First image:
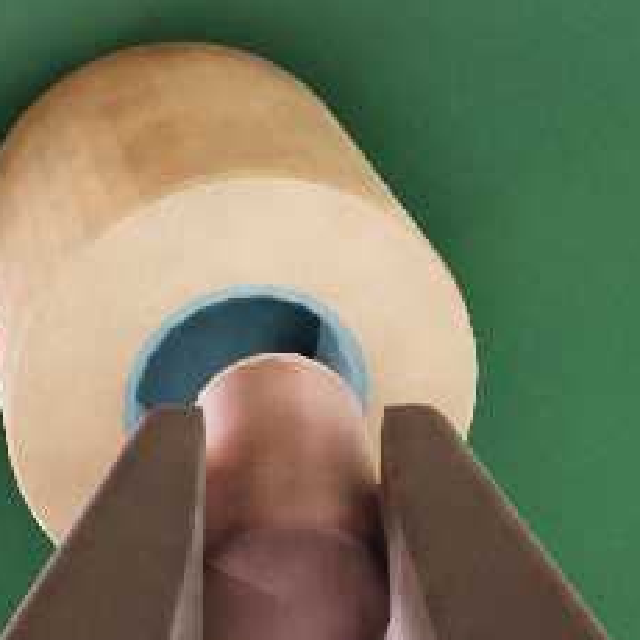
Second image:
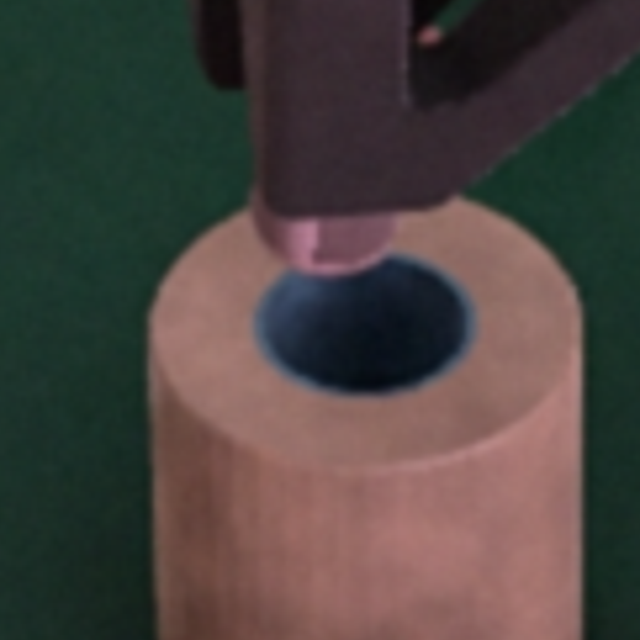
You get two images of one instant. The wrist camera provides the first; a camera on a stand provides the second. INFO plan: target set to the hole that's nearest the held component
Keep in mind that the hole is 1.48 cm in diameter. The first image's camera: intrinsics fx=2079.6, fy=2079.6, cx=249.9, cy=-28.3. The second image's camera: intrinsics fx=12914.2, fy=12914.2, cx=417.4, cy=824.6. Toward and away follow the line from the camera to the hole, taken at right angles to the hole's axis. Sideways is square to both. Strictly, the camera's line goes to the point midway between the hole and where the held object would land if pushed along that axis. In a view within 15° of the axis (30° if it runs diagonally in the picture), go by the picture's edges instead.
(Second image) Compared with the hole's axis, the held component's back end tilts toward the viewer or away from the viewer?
toward
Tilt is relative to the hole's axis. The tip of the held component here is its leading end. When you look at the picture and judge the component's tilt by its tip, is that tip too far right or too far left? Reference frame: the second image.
The tip is too far left.
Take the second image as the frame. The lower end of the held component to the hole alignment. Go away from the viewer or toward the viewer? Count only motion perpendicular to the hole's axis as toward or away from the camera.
away
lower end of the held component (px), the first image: x=276, y=428
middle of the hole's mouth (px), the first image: x=247, y=401
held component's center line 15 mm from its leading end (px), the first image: x=287, y=563
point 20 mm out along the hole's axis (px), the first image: x=313, y=553
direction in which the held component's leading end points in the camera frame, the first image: [-0.03, -0.27, 0.96]
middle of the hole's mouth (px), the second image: x=365, y=323
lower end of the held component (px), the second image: x=323, y=225
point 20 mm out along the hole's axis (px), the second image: x=362, y=113
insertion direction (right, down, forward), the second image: [0.01, 0.72, 0.69]
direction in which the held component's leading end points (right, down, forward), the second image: [-0.08, 0.62, 0.78]
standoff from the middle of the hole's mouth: 10.5 mm
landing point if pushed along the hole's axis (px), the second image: x=325, y=335
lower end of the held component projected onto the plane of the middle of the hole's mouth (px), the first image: x=243, y=357
